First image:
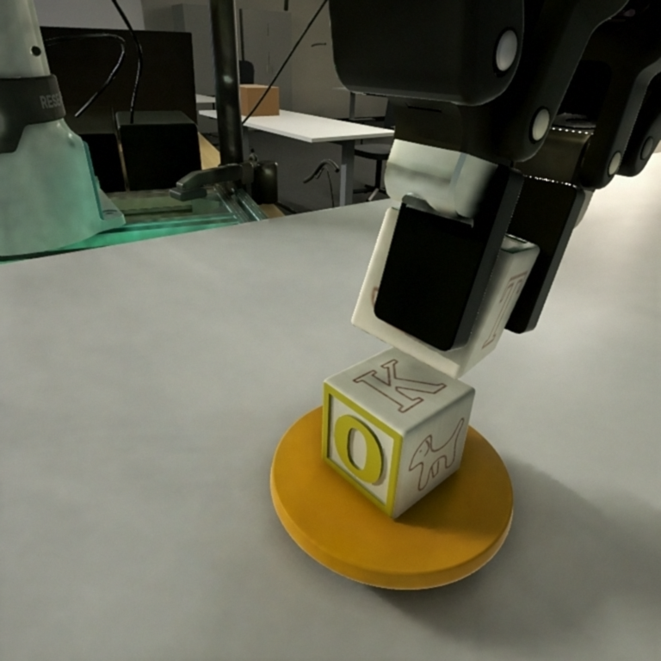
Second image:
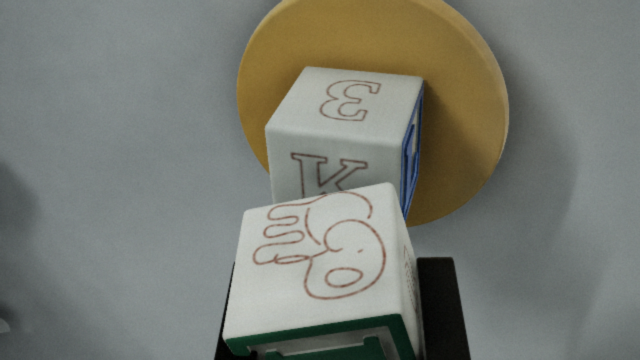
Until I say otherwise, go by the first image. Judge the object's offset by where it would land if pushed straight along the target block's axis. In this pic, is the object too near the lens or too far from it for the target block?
Too far
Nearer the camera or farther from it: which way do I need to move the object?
Nearer the camera.
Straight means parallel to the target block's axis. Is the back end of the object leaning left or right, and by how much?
Right, 13°
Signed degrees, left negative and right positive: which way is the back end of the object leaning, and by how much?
+13°
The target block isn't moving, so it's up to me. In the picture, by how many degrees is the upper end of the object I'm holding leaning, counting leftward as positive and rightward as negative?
-13°
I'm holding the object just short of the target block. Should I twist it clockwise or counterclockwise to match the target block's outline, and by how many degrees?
Clockwise, 13 degrees.
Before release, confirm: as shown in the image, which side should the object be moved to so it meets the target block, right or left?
Left
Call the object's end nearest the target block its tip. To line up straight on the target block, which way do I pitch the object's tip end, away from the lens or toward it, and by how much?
Away from the lens, 8°
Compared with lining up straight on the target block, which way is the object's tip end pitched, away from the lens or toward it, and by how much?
Toward the lens, 8°
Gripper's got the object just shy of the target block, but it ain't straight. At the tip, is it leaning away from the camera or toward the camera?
Toward
